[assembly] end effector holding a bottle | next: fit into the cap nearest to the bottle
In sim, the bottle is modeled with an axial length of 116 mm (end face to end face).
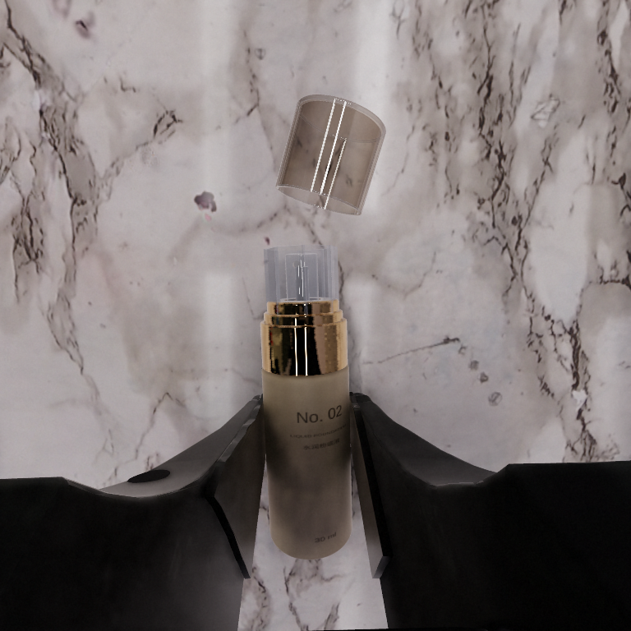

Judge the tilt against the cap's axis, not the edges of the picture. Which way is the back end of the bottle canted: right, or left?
It's canted right.
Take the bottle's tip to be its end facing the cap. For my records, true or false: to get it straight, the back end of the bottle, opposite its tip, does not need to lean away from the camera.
False
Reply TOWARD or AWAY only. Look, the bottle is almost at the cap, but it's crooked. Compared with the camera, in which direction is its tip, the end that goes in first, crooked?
AWAY
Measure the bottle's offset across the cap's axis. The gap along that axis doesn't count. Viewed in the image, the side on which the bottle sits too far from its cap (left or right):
Left
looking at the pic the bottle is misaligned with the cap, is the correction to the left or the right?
to the right
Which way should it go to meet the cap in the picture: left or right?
Right
